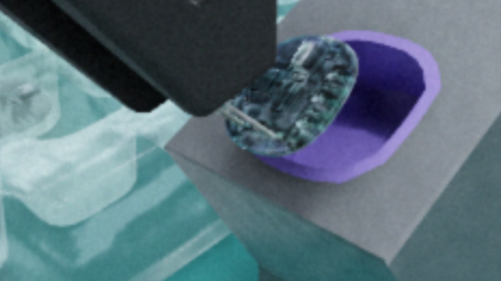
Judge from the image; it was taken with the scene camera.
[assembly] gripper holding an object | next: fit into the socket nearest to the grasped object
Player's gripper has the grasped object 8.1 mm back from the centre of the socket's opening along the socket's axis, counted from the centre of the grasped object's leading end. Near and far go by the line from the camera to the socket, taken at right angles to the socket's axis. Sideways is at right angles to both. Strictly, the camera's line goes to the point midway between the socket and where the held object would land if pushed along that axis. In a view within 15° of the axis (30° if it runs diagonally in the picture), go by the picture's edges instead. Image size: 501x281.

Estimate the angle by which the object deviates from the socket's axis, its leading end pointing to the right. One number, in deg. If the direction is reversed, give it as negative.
+10.2
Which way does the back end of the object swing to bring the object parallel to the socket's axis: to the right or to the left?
Right
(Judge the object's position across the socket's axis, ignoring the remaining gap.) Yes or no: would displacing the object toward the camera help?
No
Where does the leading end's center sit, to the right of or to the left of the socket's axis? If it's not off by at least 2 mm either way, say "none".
Left
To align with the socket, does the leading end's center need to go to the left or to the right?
Right
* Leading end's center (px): (291,94)
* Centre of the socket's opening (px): (338,99)
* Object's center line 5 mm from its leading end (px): (271,74)
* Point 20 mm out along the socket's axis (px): (281,8)
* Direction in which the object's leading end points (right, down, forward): [0.58, 0.65, 0.49]
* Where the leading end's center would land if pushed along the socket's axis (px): (315,129)
